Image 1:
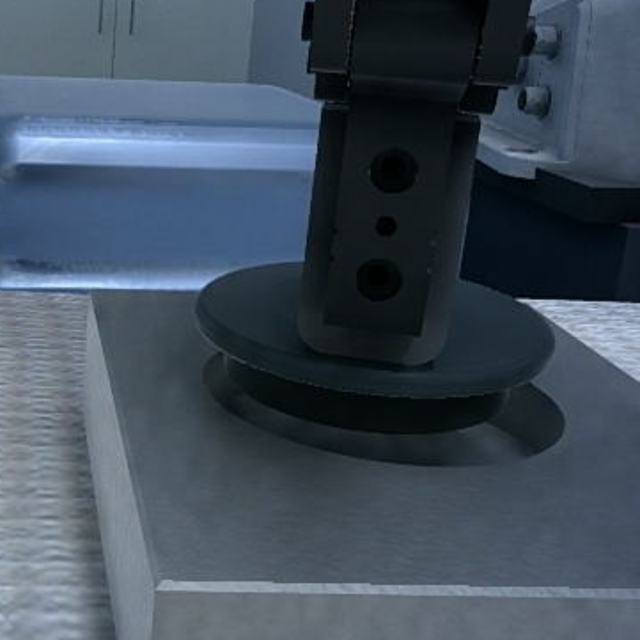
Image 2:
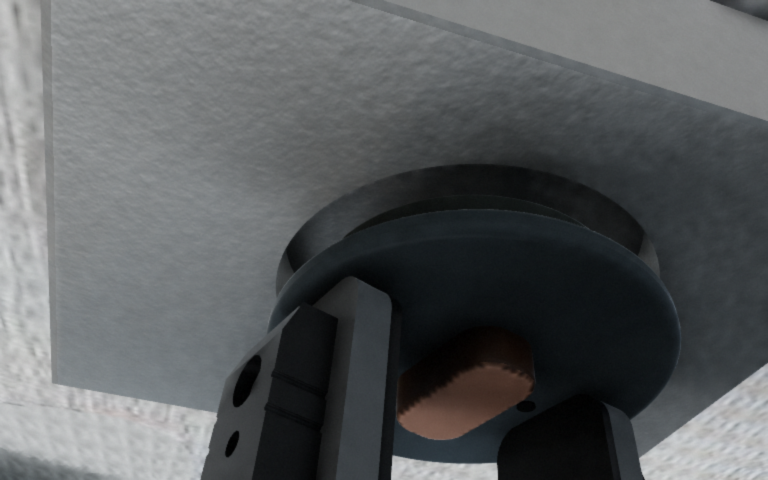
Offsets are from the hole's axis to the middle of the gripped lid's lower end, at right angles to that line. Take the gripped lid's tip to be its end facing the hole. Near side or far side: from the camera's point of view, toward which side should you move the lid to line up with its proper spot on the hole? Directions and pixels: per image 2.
Far side
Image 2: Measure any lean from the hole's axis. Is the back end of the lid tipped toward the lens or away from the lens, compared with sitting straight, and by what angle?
Toward the lens, 2°
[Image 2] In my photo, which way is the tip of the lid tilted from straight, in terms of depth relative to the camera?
Away from the camera
